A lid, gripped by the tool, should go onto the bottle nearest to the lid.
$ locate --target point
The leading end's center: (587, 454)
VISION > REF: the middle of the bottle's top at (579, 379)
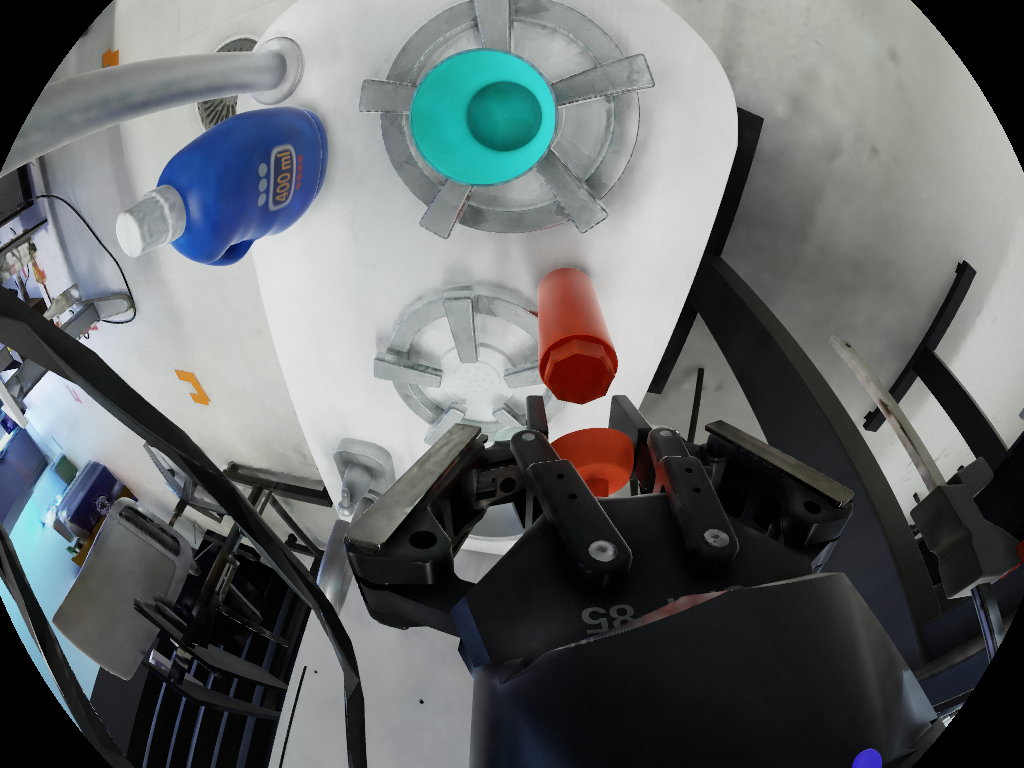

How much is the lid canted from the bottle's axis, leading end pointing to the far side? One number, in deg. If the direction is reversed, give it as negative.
-7

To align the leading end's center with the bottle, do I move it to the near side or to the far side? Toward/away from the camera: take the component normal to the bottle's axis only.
Near side

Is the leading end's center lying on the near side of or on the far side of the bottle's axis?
Far side

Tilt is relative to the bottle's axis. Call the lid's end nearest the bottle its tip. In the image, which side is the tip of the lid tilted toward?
Left

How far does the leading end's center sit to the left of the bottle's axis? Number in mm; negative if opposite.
-1.4

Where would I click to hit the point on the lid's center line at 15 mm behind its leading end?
(592, 489)

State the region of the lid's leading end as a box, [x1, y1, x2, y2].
[541, 427, 632, 477]

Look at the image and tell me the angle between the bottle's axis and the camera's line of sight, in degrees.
40°

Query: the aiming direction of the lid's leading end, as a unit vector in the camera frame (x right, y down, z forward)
[-0.02, -0.73, 0.68]

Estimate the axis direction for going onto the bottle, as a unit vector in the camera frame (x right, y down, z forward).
[0.09, -0.65, 0.76]

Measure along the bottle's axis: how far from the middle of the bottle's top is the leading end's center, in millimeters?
30.2 mm

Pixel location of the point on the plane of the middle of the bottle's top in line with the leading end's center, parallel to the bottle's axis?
(584, 401)

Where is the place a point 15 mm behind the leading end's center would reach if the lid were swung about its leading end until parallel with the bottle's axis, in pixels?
(589, 487)

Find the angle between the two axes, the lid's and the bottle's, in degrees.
9°
